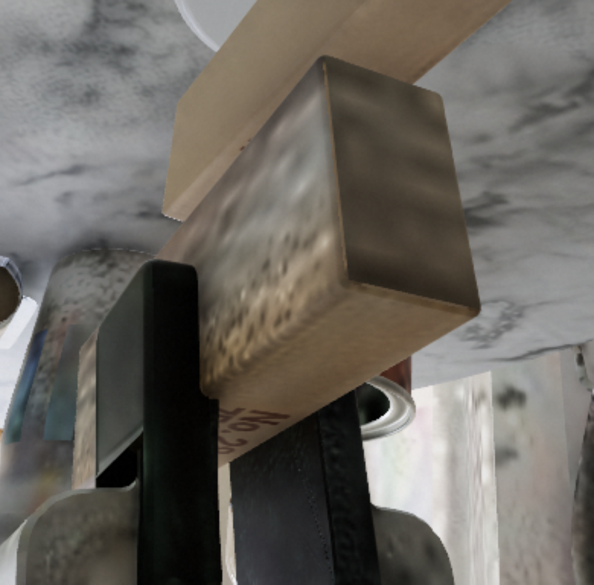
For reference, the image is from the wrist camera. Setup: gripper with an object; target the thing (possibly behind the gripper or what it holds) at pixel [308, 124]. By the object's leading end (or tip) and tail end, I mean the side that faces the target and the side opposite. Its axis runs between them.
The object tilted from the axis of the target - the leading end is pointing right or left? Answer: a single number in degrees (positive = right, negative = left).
-7
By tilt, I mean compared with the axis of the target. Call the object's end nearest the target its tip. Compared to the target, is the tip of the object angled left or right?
Left.
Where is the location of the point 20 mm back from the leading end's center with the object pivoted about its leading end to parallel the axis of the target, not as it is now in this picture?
(201, 395)
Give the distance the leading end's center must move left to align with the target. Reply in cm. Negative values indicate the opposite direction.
-1.10
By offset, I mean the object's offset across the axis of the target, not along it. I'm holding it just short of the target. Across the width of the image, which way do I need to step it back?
To the right.
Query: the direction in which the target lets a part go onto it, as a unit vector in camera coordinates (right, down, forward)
[0.10, -0.91, 0.41]
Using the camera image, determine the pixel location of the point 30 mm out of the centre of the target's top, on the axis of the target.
(296, 317)
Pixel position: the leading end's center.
(216, 250)
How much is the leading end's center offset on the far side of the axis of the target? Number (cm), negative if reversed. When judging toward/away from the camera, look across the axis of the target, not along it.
-0.05
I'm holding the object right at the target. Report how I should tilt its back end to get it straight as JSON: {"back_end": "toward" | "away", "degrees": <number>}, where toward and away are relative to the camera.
{"back_end": "away", "degrees": 3}
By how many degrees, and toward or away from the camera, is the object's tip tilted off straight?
3 degrees, away from the camera.
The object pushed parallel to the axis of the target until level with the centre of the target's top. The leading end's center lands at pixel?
(231, 116)
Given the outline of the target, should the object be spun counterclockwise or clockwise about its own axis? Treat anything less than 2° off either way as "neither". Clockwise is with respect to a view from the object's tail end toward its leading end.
neither
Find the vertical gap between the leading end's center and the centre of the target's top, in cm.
2.17 cm
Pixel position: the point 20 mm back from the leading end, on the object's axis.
(220, 393)
